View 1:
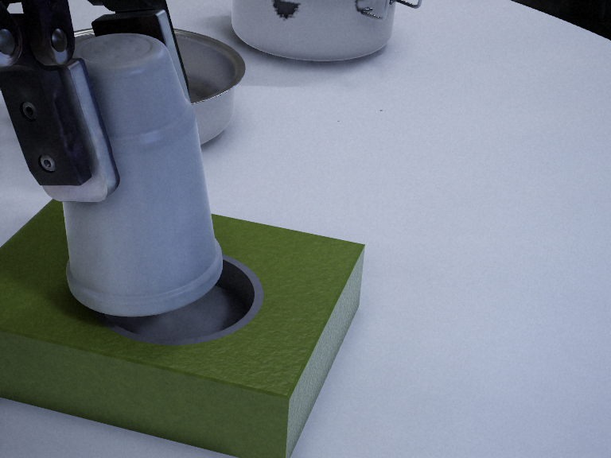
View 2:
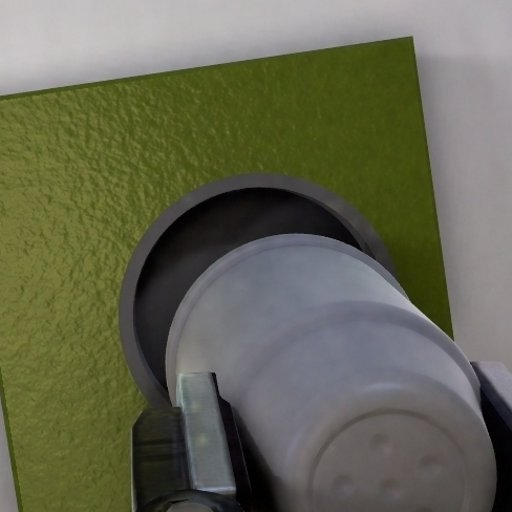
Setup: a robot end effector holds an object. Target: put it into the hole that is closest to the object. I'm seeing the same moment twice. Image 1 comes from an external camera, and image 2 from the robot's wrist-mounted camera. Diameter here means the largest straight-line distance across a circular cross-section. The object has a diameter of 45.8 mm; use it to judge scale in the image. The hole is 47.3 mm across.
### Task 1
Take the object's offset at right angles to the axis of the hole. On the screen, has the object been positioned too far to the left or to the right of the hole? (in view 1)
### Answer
It has been positioned too far to the left.
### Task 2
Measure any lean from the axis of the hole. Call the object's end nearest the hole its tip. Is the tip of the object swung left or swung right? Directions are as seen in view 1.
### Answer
It's swung right.
